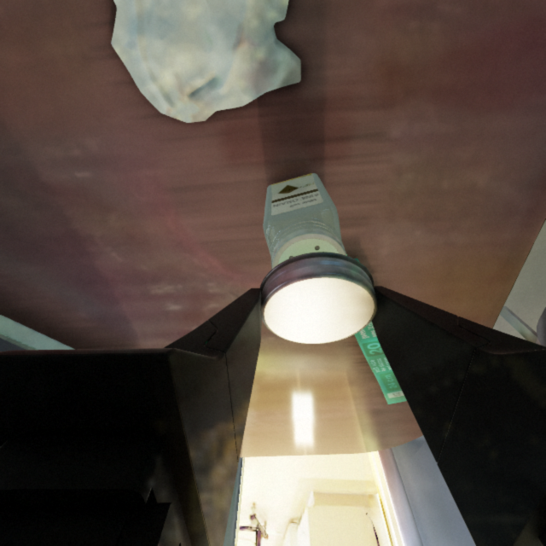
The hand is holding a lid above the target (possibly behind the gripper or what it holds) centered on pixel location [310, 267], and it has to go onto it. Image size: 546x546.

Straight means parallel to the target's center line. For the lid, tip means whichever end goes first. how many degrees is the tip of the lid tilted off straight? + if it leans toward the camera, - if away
+11.7°

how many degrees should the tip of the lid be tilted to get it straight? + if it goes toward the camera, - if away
-11.7°

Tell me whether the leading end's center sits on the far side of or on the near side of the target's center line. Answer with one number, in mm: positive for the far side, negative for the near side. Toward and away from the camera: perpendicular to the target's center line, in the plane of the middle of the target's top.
-7.6

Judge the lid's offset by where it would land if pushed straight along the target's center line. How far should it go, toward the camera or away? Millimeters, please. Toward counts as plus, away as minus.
-7.6 mm

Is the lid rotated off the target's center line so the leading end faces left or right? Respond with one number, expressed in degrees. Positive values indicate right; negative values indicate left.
3.3

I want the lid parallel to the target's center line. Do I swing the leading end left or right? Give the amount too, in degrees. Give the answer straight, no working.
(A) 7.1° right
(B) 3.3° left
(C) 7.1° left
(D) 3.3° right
B
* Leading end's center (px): (315, 293)
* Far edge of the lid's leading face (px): (322, 324)
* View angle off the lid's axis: 50.0°
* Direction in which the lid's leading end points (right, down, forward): [0.02, -0.71, 0.70]

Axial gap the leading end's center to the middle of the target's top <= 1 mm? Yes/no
No
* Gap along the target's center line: 31.4 mm
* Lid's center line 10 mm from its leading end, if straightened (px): (318, 310)
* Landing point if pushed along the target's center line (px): (307, 255)
